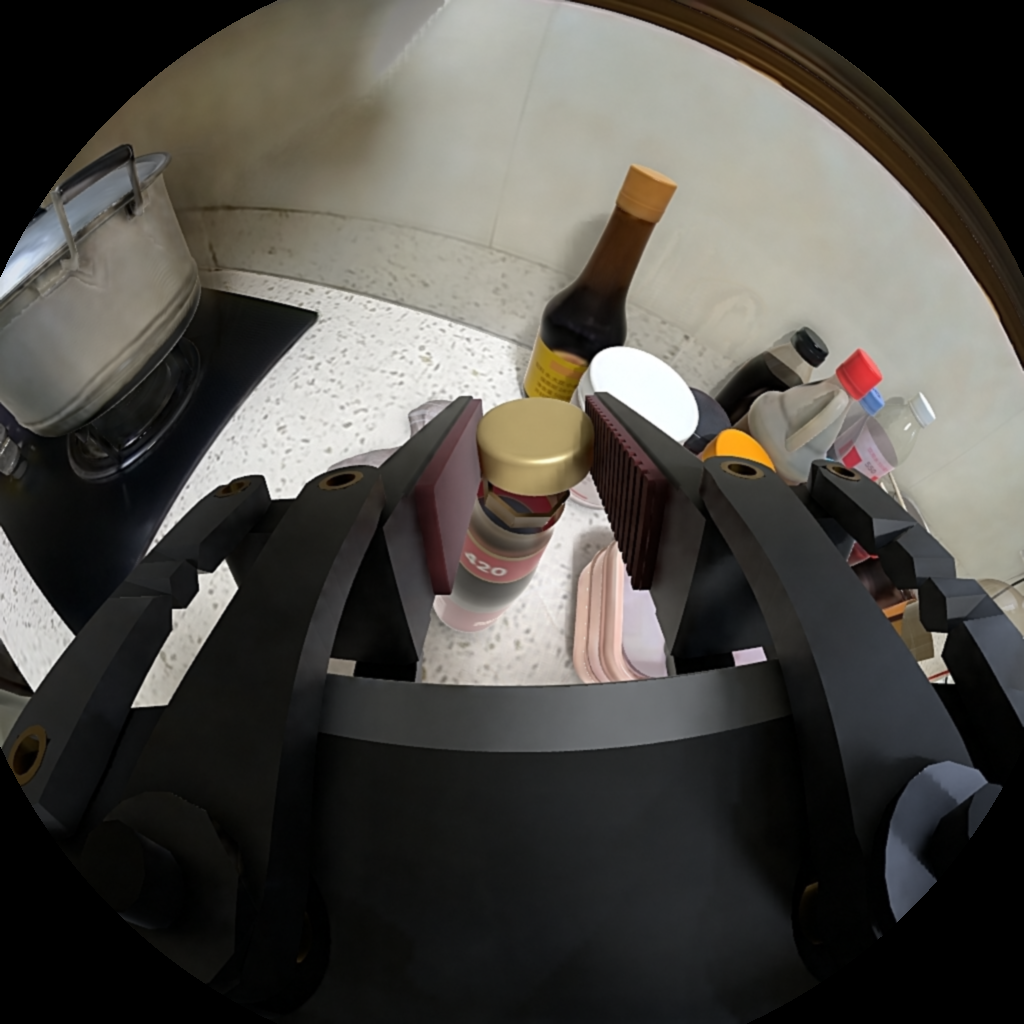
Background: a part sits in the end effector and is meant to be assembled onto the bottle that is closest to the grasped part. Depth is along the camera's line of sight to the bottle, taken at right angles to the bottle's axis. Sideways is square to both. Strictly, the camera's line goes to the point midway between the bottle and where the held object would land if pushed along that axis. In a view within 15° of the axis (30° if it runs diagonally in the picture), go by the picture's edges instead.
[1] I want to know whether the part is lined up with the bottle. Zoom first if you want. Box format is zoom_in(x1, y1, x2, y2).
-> zoom_in(440, 380, 620, 560)
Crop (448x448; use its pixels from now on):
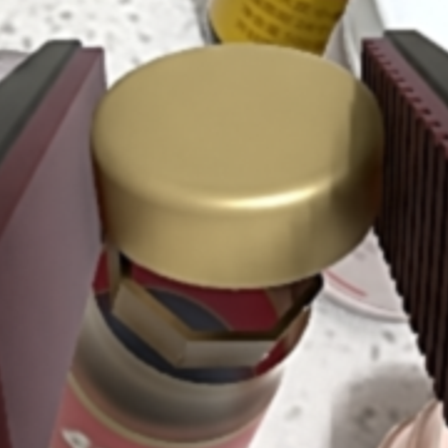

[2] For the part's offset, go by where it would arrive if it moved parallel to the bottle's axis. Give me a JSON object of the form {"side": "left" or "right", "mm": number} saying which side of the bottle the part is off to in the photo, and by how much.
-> {"side": "left", "mm": 0.9}

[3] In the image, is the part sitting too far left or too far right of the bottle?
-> Left

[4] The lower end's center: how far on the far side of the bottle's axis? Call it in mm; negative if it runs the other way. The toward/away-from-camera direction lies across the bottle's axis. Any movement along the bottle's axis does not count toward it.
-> 1.6

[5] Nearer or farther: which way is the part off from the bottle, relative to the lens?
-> Farther

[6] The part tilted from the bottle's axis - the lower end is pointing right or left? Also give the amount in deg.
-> right, 21.7°

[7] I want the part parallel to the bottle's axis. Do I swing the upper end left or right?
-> right

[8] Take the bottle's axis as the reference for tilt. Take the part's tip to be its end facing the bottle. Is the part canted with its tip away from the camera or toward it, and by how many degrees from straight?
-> Tip toward the camera, 12.7°

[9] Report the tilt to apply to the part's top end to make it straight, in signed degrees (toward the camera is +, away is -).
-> +12.7°
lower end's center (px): (238, 194)
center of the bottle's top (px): (221, 246)
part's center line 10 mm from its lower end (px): (236, 124)
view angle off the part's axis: 52.3°
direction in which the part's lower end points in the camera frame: [0.06, 0.70, 0.71]
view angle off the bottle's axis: 32.8°
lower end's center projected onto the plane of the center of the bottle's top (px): (219, 233)
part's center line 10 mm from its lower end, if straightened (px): (262, 146)
